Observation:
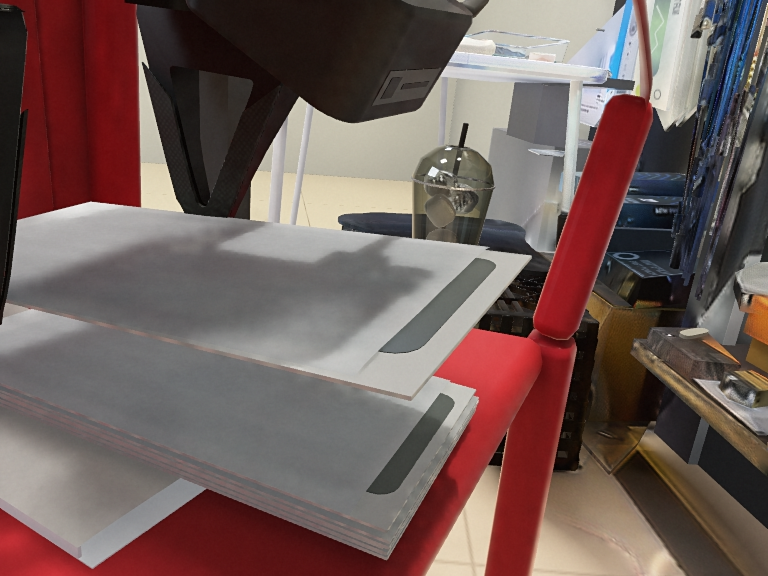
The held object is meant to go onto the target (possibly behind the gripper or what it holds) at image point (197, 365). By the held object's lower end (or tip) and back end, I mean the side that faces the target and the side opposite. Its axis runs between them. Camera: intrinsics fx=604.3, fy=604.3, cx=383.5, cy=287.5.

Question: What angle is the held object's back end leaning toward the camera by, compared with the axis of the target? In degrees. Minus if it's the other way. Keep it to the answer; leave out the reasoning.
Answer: 0
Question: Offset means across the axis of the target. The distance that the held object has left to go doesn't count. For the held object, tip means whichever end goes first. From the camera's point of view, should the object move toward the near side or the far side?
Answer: Toward the far side.
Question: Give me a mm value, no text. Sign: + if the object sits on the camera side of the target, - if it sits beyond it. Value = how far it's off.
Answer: 25.7
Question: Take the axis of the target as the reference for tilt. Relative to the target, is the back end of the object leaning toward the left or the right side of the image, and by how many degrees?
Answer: Toward the left side, 7 degrees
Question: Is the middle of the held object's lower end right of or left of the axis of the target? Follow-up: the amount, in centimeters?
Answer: 0.28 cm left
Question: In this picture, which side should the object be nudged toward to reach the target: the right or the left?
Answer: It should be nudged toward the right.
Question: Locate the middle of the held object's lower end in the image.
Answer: [188, 262]
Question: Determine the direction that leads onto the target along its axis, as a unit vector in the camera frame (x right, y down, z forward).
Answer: [-0.10, 0.94, 0.32]
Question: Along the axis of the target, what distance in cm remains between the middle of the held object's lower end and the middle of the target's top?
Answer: 4.55 cm
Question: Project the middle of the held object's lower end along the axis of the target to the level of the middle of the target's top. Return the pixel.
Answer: [188, 402]
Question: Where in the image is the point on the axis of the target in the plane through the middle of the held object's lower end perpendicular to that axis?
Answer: [197, 239]
